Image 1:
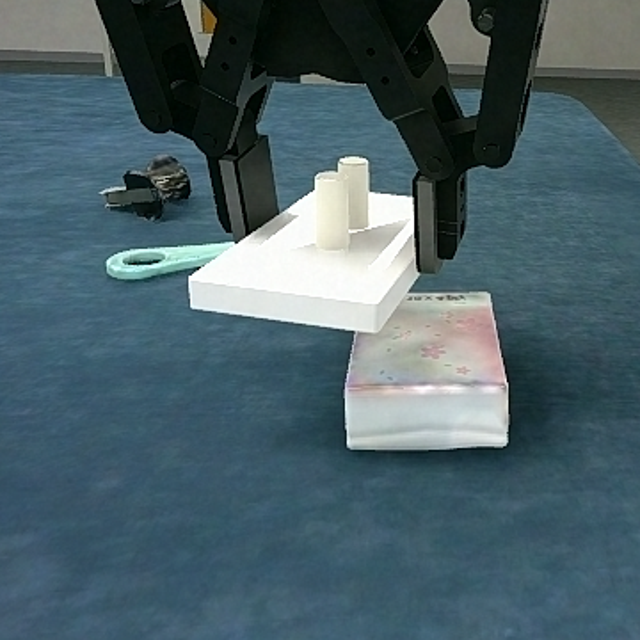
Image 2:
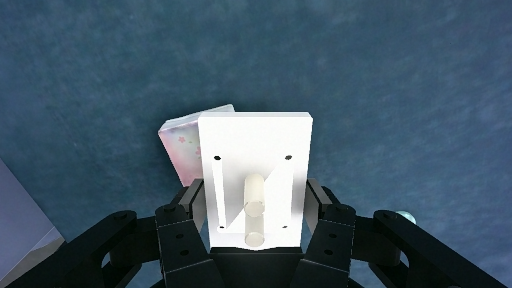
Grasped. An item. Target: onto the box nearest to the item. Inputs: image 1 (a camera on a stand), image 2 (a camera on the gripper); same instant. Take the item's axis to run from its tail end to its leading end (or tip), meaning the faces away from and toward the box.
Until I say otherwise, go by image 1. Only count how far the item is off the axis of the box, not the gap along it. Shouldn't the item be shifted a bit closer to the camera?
Yes
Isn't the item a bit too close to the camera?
No
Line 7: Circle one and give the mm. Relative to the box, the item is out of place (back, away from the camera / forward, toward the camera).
Back, away from the camera, 9.0 mm
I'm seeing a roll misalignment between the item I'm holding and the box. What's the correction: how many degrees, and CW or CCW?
15.6° CCW
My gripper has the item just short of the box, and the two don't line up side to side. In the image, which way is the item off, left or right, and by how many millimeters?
Left, 29.1 mm
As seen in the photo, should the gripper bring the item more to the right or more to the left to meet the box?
It should bring it more to the right.
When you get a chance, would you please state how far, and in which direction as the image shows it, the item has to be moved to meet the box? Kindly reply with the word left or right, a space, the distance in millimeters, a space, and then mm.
right 29.1 mm
